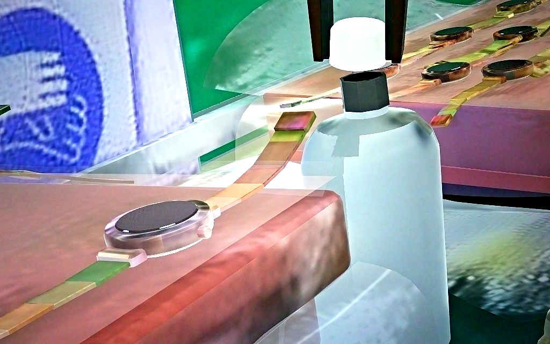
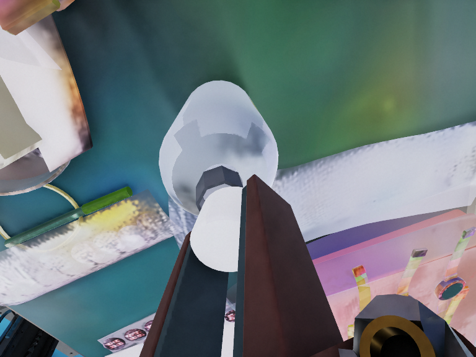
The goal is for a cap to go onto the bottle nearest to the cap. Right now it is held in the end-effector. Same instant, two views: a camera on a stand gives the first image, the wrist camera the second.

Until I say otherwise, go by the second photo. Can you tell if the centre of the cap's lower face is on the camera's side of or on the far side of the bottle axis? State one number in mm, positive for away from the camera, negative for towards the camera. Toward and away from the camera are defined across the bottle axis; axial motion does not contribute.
2.0
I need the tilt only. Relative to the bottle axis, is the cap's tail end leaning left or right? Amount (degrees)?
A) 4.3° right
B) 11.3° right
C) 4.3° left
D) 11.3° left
D
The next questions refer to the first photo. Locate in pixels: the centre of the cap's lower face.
x=357, y=61
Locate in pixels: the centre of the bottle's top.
x=362, y=76
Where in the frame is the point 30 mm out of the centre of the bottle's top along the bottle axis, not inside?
x=354, y=16
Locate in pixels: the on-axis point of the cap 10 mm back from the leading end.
x=357, y=41
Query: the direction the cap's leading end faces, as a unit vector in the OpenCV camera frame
[0.03, 0.90, 0.44]
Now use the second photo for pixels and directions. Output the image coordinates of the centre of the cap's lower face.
x=234, y=214
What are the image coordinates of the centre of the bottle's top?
x=223, y=203
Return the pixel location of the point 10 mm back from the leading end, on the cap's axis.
x=233, y=230
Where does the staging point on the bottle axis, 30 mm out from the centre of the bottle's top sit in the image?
x=231, y=253
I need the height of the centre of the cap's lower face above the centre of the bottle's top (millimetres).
7.0
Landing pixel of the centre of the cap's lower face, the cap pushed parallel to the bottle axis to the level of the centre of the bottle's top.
x=232, y=205
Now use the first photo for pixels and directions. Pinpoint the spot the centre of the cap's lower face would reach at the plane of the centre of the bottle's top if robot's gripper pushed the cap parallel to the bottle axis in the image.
x=359, y=75
